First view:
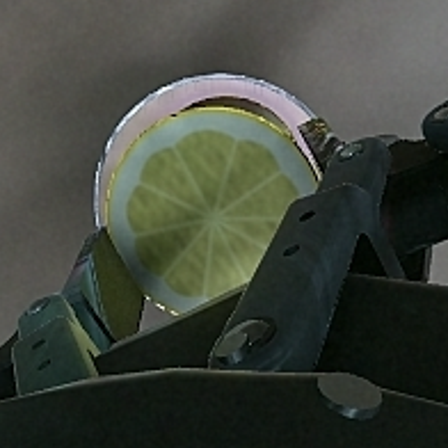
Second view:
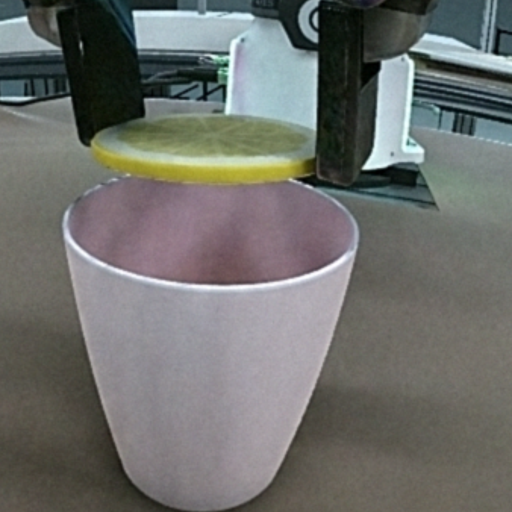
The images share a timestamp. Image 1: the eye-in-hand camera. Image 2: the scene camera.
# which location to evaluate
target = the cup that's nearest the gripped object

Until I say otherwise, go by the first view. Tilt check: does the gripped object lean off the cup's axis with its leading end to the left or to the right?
right
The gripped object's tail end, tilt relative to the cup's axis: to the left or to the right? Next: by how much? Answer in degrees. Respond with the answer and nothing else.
left, 2.7 degrees
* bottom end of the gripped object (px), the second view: [212, 149]
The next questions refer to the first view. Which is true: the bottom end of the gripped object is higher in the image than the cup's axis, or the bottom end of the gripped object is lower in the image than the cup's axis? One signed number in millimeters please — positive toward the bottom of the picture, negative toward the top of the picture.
-0.3
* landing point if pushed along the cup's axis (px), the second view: [210, 211]
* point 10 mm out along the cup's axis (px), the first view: [218, 211]
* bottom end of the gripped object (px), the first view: [214, 215]
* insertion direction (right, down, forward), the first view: [0.12, -0.11, 0.99]
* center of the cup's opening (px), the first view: [220, 203]
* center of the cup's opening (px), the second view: [211, 212]
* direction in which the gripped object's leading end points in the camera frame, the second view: [0.03, 0.84, 0.54]
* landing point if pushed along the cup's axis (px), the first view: [217, 202]
